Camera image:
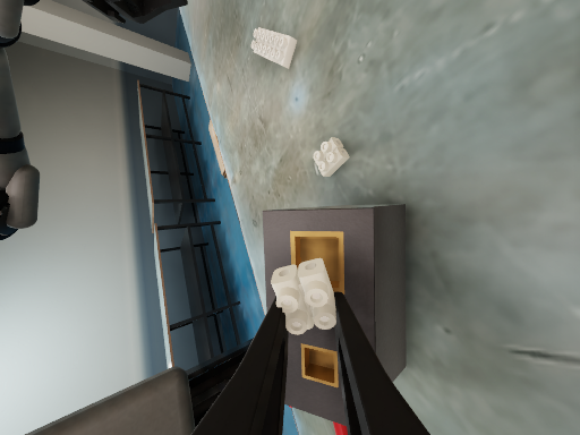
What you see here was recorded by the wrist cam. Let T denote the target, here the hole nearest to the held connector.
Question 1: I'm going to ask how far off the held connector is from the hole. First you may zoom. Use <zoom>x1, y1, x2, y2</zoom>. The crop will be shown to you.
<zoom>230, 210, 380, 360</zoom>
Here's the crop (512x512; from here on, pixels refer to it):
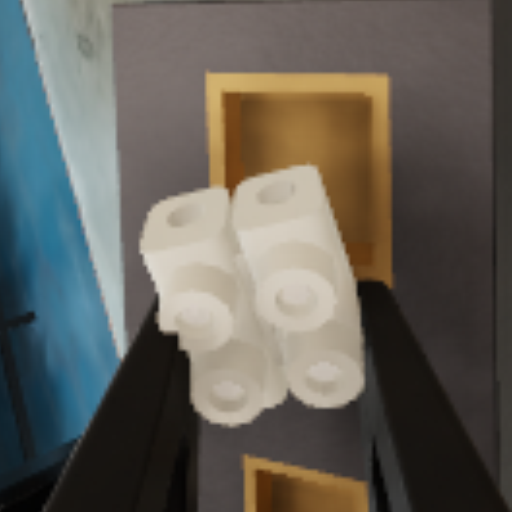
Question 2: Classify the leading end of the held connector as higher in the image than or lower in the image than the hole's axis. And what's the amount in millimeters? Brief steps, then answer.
Leading end at (262, 261), hole at (295, 176)
Gap along the axis ≈ 16.2 mm
Pushed straight in, it lands at (293, 218)
Its miss has a component of 42.9 px down in the image
Scale that way ≈ 6.65 px/mm
Offset = 42.9 / 6.65 = 6.5 mm
=> lower, 6.5 mm
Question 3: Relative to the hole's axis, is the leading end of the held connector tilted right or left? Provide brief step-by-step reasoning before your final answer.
Leading end at (262, 261)
10 mm back along its center line: (261, 319)
If it were straight, that would be at (237, 297)
The difference has a component of 23.0 px right
At about 8.79 px/mm, that's 23.0 / 8.79 = 2.6 mm
Its tail end leans asin(2.6 / 10) = 15° that way, so its leading end points left
=> left
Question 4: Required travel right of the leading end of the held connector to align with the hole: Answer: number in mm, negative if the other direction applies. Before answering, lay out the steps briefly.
Leading end at (262, 261), hole at (295, 176)
Gap along the axis ≈ 16.2 mm
Pushed straight in, it lands at (293, 218)
Its miss has a component of 1.8 px left
Scale that way ≈ 6.76 px/mm
Offset = 1.8 / 6.76 = 0.3 mm
=> +0.3
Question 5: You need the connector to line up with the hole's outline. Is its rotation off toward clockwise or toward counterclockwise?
It's off toward counterclockwise.
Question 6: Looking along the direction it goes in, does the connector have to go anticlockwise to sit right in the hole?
No
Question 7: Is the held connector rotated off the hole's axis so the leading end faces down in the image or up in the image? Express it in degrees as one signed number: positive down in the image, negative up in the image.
-14
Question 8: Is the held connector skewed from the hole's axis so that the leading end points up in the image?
yes
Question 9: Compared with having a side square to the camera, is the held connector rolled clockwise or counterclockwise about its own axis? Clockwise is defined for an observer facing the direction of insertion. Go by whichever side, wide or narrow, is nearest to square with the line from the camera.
counterclockwise
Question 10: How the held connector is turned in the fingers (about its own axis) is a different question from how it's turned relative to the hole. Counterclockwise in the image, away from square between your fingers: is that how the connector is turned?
Yes
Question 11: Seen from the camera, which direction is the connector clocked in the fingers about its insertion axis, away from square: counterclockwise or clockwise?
counterclockwise
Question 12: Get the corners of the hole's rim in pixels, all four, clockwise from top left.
(221, 90), (370, 94), (374, 267), (227, 250)
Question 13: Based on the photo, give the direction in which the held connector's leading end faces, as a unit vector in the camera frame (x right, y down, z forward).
[0.09, -0.31, 0.94]
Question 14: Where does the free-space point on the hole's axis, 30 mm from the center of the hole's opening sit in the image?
(228, 254)
